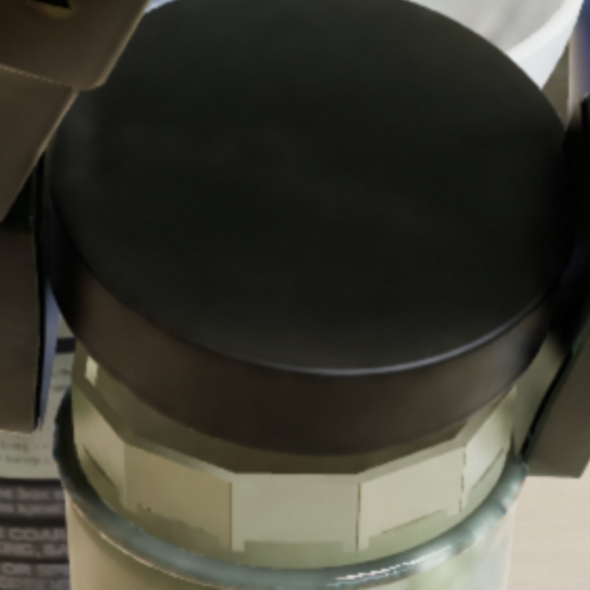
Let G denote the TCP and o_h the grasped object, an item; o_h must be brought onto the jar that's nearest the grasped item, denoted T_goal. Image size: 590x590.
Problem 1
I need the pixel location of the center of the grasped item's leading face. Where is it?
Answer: (304, 242)

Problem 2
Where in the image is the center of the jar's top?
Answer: (291, 346)

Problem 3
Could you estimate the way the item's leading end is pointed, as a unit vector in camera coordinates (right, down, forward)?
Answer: [-0.11, 0.62, 0.78]

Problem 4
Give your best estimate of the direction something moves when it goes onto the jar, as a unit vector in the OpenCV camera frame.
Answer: [-0.02, 0.83, 0.56]

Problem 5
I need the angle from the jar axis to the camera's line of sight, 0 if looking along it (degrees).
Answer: 55°

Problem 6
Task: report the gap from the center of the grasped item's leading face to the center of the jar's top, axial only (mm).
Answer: 10 mm

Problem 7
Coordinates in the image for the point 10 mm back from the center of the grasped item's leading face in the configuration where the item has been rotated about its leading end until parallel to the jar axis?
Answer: (306, 151)

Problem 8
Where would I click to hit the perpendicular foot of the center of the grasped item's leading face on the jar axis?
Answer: (293, 257)

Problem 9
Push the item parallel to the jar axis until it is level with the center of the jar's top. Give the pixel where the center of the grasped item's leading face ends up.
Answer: (302, 330)

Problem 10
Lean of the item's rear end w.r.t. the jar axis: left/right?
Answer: right

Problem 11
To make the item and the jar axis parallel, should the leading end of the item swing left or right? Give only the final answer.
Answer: right

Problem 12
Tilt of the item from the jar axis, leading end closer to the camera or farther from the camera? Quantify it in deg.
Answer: farther, 17°

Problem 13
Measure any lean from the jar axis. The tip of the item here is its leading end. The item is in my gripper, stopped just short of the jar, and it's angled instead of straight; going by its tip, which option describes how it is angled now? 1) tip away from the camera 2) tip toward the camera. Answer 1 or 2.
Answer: 1

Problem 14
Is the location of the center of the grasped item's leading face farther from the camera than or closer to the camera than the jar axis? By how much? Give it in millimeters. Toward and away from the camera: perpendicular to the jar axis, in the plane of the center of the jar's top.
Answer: farther, 3 mm
